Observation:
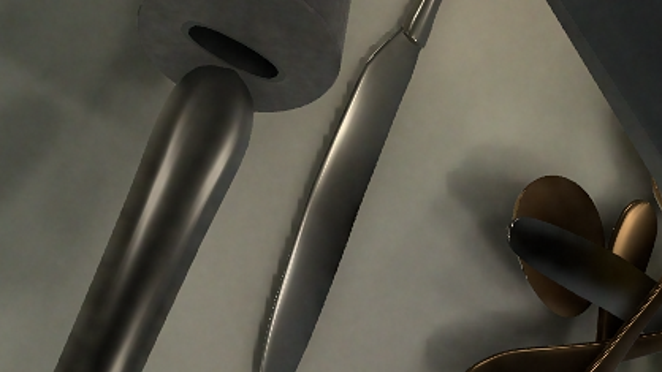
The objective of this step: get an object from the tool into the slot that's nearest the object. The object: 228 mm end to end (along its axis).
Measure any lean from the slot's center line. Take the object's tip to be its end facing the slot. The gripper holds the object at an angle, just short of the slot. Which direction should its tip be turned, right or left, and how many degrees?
Left, 4 degrees

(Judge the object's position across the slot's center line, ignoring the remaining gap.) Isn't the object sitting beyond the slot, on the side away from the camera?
Yes

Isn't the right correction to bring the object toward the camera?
Yes

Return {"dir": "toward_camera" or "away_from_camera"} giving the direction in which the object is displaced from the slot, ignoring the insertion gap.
{"dir": "away_from_camera"}
